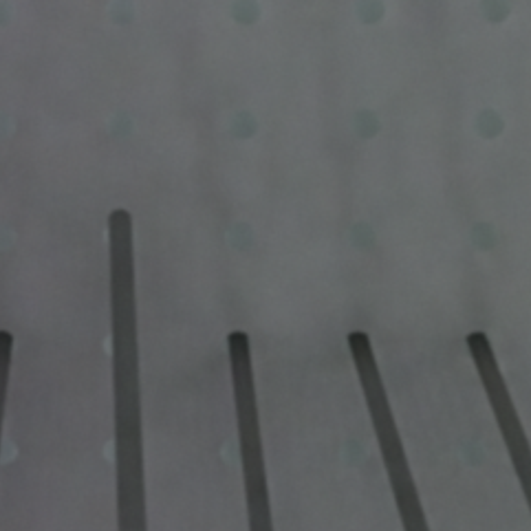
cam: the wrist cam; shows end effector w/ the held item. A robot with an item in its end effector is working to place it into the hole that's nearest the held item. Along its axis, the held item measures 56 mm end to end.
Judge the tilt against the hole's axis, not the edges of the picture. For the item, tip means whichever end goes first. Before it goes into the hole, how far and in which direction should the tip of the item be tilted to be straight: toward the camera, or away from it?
12.4° away from the camera
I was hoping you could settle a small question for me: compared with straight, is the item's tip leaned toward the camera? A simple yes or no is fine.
Yes
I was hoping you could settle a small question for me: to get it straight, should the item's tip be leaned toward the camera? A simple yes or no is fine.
No
